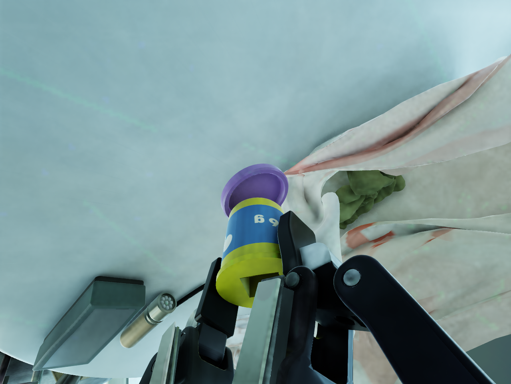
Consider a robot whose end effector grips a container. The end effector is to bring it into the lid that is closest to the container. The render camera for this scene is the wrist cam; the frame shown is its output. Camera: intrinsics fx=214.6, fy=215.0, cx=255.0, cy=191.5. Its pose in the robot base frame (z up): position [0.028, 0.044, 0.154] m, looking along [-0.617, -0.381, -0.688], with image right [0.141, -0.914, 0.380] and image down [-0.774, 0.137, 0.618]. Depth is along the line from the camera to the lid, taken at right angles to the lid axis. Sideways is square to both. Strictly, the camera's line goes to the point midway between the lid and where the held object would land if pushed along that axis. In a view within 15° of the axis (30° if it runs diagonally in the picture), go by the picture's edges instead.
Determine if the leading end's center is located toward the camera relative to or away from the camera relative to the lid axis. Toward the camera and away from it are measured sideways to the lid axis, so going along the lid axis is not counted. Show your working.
Leading end at (256, 218), lid at (257, 199)
Gap along the axis ≈ 13.2 mm
Pushed straight in, it lands at (249, 205)
Its miss has a component of 1.8 px away from the camera
Scale that way ≈ 0.93 px/mm
Offset = 1.8 / 0.93 = 1.9 mm
=> away

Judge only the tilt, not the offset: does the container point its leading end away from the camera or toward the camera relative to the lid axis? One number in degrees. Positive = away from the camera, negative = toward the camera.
12

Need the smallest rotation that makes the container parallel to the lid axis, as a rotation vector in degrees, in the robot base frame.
[21, -1, 0]

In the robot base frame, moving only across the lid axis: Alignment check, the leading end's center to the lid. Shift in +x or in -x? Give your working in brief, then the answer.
Move right ≈ 7.2 mm, along [0.49, -0.87, 0.00]
Move away from the camera ≈ -1.9 mm, along [-0.87, -0.49, 0.00]
x: 7.2 × 0.49 + -1.9 × -0.87 = 5.2 mm
=> +x

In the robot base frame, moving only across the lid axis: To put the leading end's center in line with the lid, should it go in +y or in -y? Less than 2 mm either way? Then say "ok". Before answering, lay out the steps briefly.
Move right ≈ 7.2 mm, along [0.49, -0.87, 0.00]
Move away from the camera ≈ -1.9 mm, along [-0.87, -0.49, 0.00]
y: 7.2 × -0.87 + -1.9 × -0.49 = -5.3 mm
=> -y

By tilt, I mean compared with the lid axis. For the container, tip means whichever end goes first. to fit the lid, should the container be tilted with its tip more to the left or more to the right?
left

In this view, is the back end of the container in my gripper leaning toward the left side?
Yes
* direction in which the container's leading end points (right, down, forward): [-0.03, -0.61, 0.79]
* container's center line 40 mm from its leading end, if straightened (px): (285, 270)
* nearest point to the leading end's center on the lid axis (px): (265, 211)
